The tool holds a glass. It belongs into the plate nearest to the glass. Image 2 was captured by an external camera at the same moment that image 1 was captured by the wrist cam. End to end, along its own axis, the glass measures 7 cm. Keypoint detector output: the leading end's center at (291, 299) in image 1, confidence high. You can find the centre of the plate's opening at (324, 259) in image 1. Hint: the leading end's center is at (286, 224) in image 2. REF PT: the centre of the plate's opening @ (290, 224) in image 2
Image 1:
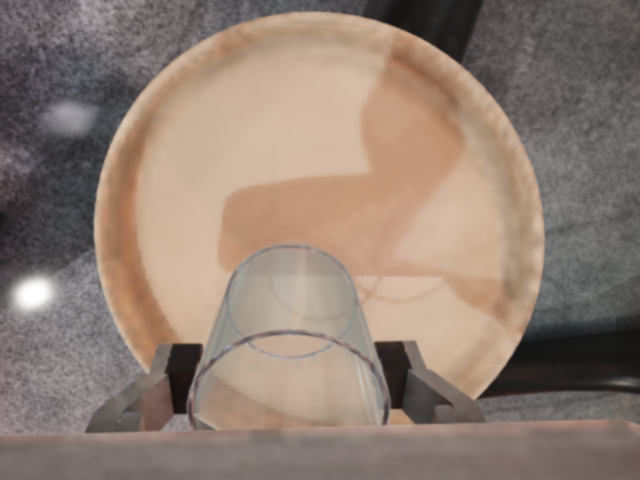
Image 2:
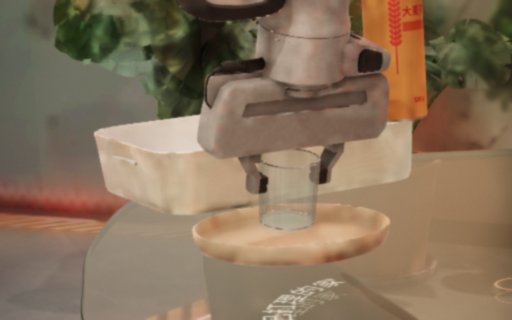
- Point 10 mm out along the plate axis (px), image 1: (325, 266)
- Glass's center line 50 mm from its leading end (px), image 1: (290, 372)
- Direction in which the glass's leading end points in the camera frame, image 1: [-0.04, -0.40, 0.92]
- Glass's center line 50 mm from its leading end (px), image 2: (288, 177)
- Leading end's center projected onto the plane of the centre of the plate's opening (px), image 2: (287, 228)
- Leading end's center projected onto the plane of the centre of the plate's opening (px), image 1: (291, 295)
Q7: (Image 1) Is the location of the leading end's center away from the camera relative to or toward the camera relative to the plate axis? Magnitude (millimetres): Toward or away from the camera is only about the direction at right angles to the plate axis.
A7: Away, 14.8 mm
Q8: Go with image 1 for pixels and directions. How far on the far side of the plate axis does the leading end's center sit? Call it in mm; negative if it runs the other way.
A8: 14.8
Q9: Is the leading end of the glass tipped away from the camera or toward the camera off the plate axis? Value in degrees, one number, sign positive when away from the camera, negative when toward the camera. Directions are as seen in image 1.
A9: -10
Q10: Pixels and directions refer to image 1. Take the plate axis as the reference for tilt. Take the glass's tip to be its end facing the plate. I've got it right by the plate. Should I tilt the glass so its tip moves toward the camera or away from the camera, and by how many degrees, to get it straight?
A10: Tip away from the camera, 10°
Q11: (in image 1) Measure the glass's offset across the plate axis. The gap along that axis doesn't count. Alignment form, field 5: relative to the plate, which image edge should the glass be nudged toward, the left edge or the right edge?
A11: Right edge
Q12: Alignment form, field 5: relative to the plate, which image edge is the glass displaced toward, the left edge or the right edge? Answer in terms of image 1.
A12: Left edge
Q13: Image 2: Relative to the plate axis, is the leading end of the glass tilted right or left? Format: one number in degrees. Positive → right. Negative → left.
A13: -5
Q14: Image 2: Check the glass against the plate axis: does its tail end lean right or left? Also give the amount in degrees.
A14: Right, 5°
